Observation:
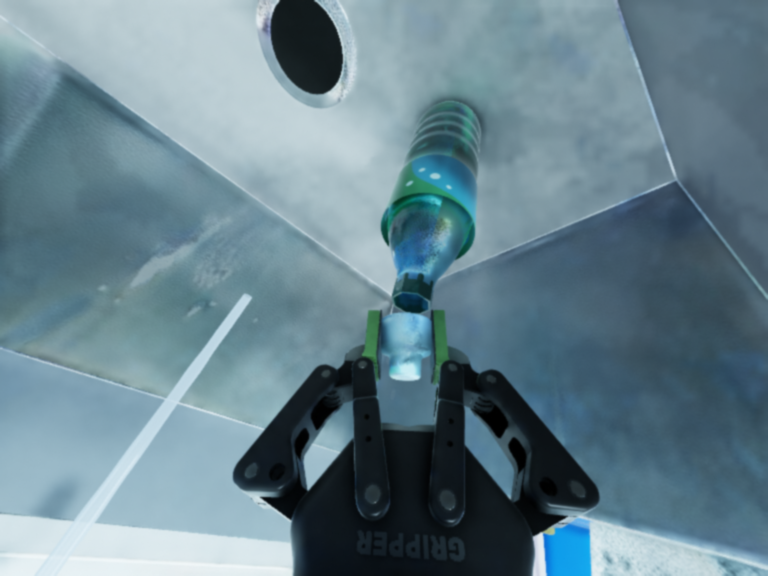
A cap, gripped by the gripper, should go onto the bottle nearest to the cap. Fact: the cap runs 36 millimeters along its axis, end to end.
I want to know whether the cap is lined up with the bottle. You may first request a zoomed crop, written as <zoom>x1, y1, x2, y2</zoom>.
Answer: <zoom>330, 260, 500, 430</zoom>
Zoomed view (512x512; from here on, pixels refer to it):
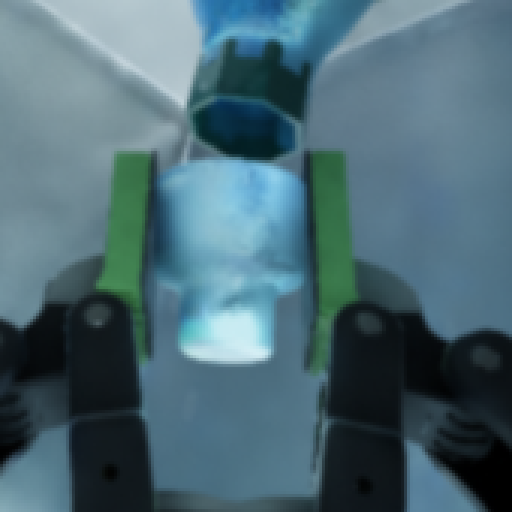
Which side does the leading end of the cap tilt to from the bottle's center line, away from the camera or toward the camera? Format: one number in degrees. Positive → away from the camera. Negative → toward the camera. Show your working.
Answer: If it were straight, the cap would be seen about 62° from end-on
It's seen about 68° from end-on
Its tail end leans 68 - 62 = 6° away from the camera, so its leading end points toward the camera
Final answer: -6
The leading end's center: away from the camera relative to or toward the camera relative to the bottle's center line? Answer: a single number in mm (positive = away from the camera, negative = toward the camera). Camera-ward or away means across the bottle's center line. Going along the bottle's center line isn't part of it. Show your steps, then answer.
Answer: Leading end at [229, 188], bottle at [243, 131]
Gap along the axis ≈ 16.3 mm
Pushed straight on, it lands at [242, 127]
Its miss has a component of 3.6 px toward the camera
Scale that way ≈ 2.27 px/mm
Offset = 3.6 / 2.27 = 1.6 mm
Final answer: -1.6
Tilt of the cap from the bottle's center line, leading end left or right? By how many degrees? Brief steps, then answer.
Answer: Leading end at [229, 188]
30 mm back along its center line: [226, 325]
If it were straight, that would be at [201, 317]
The difference has a component of 26.0 px right
At about 4.98 px/mm, that's 26.0 / 4.98 = 5.2 mm
Its tail end leans asin(5.2 / 30) = 10° that way, so its leading end points left
Final answer: left, 10 degrees
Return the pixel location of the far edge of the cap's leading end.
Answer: [222, 215]
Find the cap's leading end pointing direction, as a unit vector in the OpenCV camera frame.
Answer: [0.06, -0.87, 0.50]
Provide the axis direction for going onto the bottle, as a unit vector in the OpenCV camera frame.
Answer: [0.24, -0.80, 0.56]
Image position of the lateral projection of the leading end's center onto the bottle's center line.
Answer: [230, 191]
